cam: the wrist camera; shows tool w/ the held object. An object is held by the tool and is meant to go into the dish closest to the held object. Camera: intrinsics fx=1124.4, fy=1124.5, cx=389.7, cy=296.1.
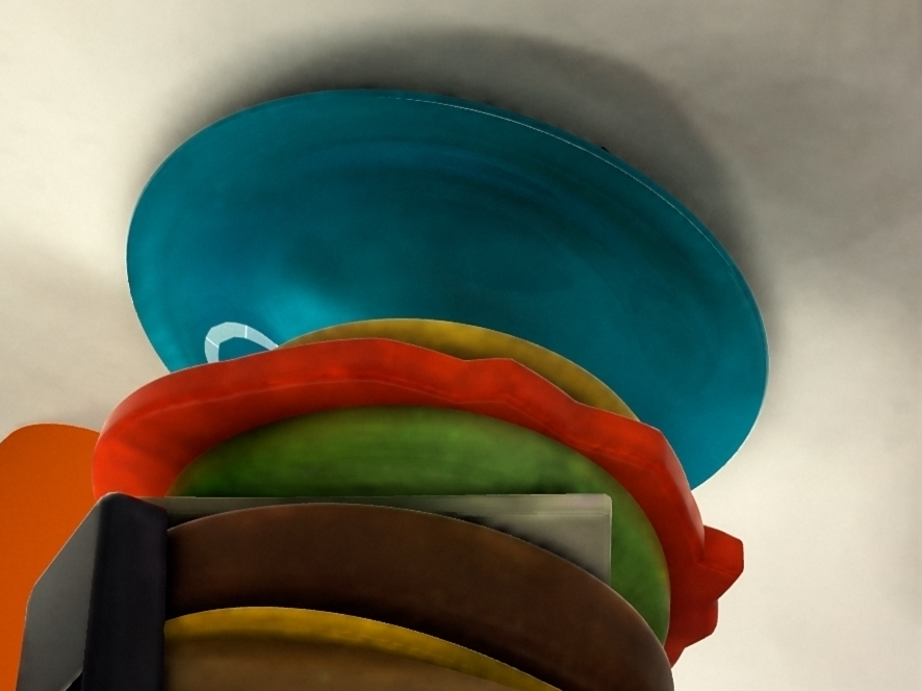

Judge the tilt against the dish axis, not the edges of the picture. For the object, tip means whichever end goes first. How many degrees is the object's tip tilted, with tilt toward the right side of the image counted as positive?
-5°
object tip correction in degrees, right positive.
5
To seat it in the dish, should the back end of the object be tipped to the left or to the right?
left
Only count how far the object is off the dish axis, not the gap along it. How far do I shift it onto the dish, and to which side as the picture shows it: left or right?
5 mm to the left
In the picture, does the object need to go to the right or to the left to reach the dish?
It needs to go to the left.
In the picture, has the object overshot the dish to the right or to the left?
It has overshot to the right.
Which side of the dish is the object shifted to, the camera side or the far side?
The camera side, 5 mm.
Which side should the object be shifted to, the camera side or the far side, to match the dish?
The far side, 5 mm.
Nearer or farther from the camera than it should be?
nearer
